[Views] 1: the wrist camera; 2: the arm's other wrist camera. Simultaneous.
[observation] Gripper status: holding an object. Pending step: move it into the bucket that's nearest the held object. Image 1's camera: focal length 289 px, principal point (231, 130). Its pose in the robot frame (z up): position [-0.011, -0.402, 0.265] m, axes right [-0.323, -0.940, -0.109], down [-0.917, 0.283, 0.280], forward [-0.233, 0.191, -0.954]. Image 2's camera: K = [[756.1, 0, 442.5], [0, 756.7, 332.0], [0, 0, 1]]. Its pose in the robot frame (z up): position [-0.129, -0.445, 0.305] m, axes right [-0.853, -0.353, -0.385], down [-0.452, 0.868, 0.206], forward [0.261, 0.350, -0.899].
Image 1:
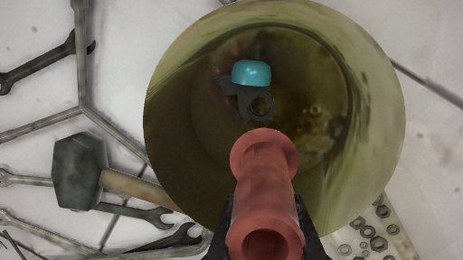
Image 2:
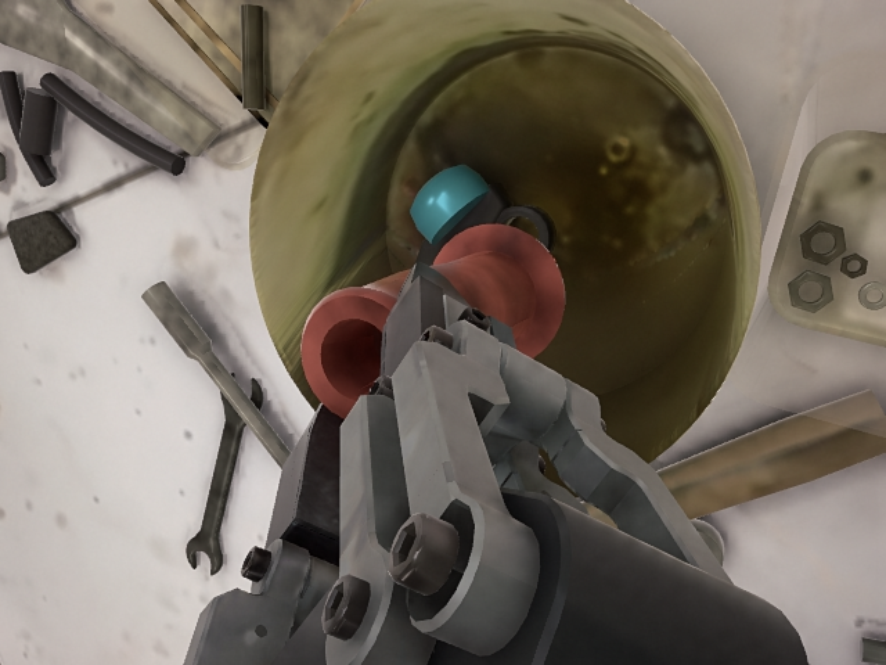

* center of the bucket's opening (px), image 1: (267, 136)
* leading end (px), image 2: (496, 295)
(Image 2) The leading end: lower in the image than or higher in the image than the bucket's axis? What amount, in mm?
14.1 mm lower
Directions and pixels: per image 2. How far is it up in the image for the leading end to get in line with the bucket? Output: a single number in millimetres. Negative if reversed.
14.1
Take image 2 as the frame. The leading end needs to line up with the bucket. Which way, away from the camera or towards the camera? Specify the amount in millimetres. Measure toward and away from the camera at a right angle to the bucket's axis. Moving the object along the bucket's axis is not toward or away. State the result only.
4.2 mm away
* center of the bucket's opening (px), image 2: (471, 255)
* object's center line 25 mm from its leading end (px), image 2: (467, 309)
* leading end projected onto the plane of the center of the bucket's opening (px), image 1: (263, 157)
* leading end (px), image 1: (263, 159)
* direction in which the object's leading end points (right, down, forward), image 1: [0.10, -0.27, 0.96]
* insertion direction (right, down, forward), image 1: [0.11, -0.28, 0.95]
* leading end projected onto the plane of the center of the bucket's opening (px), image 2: (500, 293)
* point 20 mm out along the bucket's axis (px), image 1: (267, 146)
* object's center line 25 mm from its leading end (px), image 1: (263, 176)
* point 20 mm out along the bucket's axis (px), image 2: (446, 263)
